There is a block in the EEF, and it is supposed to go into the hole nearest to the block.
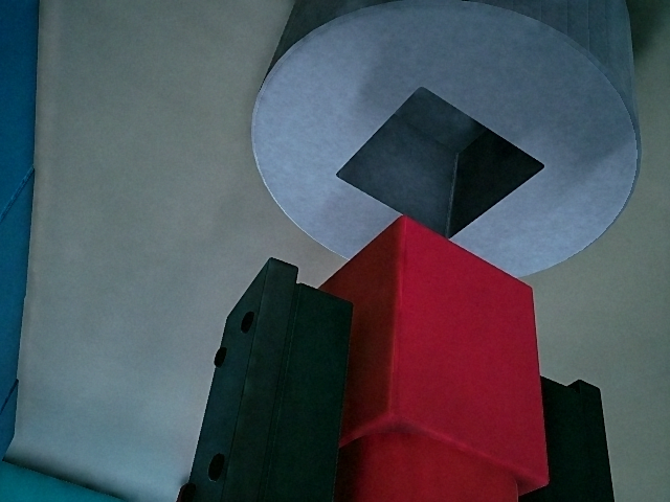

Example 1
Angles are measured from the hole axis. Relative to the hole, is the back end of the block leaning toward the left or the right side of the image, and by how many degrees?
Toward the right side, 5 degrees
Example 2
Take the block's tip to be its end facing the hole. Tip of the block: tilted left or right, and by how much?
Left by 5°
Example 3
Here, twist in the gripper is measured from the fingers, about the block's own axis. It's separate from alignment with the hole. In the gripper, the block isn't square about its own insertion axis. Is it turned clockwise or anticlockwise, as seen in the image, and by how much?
clockwise, 7°
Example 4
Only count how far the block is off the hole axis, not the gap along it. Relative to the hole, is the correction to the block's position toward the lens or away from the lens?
Away from the lens
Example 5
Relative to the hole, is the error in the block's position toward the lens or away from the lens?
Toward the lens
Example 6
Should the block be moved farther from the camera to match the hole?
Yes
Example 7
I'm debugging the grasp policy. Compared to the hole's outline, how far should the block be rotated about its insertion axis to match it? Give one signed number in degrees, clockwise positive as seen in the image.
-2°
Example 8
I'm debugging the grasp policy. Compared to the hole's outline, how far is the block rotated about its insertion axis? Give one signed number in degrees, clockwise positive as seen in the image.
2°
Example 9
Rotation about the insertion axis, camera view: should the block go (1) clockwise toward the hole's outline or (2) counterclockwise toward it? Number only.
2
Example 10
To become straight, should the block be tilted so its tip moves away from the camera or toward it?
It should be tilted so its tip moves toward the camera.
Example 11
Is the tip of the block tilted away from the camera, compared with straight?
Yes
